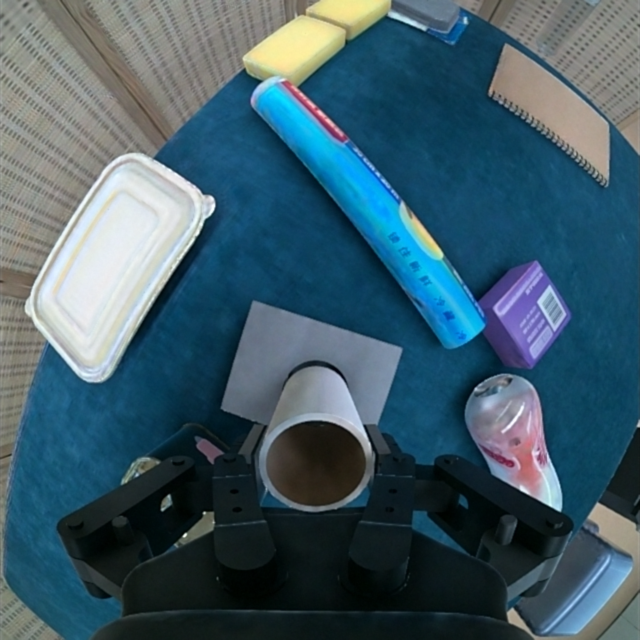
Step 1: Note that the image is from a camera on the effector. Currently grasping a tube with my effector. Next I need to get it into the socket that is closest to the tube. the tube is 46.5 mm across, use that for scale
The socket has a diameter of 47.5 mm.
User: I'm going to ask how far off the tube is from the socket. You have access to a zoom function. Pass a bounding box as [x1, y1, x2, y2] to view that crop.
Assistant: [210, 320, 390, 500]
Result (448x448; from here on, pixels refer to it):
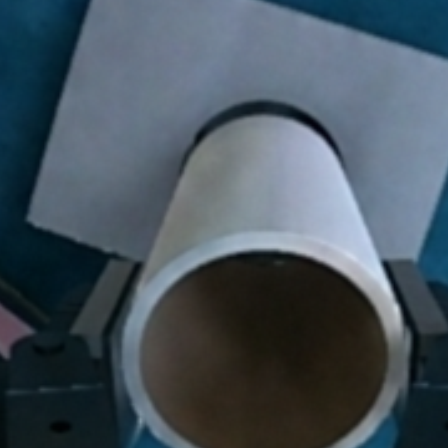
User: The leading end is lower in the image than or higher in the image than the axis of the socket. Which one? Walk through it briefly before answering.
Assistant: Leading end at (263, 197), socket at (262, 183)
Gap along the axis ≈ 4.7 mm
Pushed straight in, it lands at (263, 194)
Its miss has a component of 10.8 px toward the bottom of the picture
Scale that way ≈ 3.45 px/mm
Offset = 10.8 / 3.45 = 3.1 mm
So: Lower
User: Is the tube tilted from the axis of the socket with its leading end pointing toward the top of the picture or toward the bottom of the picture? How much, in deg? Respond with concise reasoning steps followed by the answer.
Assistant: Leading end at (263, 197)
50 mm back along its center line: (263, 262)
If it were straight, that would be at (263, 245)
The difference has a component of 17.1 px toward the bottom of the picture
At about 4.42 px/mm, that's 17.1 / 4.42 = 3.9 mm
Its rear end leans asin(3.9 / 50) = 4° that way, so its leading end points toward the top of the picture
So: 4° up
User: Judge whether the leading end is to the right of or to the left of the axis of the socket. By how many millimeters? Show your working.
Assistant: Leading end at (263, 197), socket at (262, 183)
Gap along the axis ≈ 4.7 mm
Pushed straight in, it lands at (263, 194)
Its miss has a component of 0.5 px right
Scale that way ≈ 3.55 px/mm
Offset = 0.5 / 3.55 = 0.1 mm
So: 0.1 mm right
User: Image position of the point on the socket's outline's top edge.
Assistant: (262, 100)
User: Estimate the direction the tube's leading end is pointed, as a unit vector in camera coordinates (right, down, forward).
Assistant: [-0.01, -0.03, 1.00]
